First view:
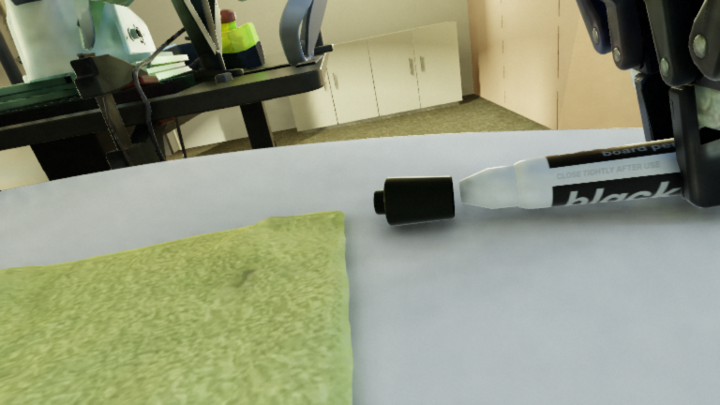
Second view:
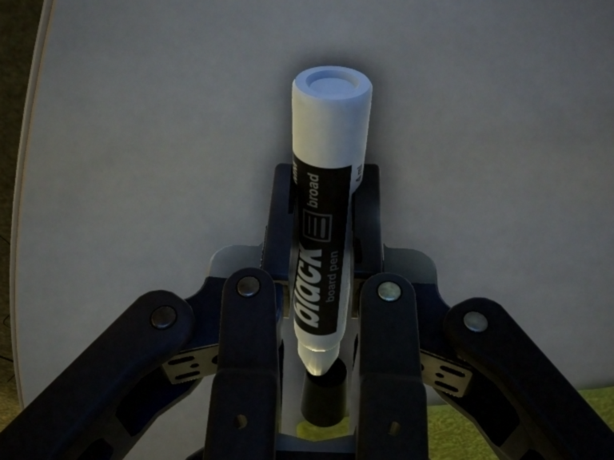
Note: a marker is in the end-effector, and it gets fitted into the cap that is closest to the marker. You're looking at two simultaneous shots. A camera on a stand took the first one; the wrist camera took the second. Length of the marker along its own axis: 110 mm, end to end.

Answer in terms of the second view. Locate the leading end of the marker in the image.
(317, 366)
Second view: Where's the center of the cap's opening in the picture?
(326, 370)
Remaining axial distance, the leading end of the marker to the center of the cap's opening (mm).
2.8 mm
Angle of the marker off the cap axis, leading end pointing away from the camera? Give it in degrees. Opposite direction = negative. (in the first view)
0
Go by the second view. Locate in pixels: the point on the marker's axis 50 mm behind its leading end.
(322, 267)
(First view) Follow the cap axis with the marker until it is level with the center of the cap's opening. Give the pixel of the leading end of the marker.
(452, 192)
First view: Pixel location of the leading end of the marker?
(460, 191)
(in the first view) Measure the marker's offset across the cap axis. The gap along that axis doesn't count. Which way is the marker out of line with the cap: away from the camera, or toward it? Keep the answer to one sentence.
It is out of line away from the camera.
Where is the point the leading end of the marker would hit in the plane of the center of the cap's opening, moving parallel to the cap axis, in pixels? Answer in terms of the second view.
(317, 371)
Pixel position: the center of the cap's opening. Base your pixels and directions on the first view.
(452, 197)
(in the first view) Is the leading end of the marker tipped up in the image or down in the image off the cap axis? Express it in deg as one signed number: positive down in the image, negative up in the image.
2
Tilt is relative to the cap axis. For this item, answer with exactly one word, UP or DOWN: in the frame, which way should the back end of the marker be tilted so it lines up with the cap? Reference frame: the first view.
DOWN
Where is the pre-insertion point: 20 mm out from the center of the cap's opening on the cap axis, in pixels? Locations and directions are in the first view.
(512, 192)
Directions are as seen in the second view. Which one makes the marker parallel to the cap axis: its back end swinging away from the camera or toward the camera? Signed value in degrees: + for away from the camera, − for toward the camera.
2
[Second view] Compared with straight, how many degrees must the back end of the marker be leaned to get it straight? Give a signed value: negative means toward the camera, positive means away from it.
+2°
